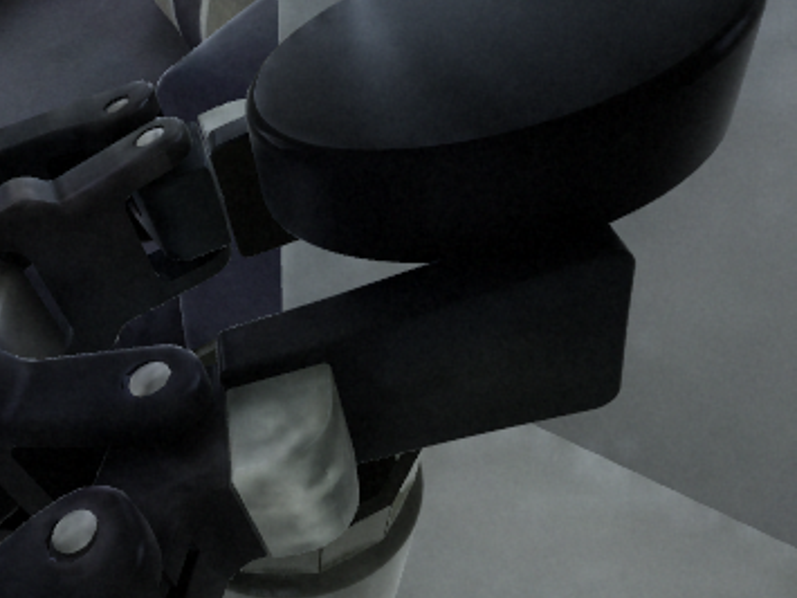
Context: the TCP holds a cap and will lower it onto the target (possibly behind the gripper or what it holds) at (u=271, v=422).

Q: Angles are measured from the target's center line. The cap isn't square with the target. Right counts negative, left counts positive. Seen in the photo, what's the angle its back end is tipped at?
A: 9°

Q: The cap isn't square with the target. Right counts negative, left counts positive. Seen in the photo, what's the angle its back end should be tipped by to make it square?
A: -9°

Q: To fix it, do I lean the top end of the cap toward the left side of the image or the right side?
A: Right side

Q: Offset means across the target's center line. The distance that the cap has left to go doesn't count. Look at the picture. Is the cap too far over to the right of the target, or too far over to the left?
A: right

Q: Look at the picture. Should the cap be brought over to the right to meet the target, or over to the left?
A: left

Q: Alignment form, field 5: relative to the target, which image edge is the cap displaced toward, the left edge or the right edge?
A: Right edge

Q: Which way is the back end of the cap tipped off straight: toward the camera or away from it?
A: The back end is tipped away from the camera.

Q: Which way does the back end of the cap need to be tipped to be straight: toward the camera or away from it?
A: The back end needs to be tipped toward the camera.

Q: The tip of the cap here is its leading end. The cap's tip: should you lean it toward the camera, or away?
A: away

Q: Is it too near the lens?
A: No

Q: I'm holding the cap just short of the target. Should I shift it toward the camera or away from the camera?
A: I should shift it toward the camera.

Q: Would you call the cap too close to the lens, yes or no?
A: No
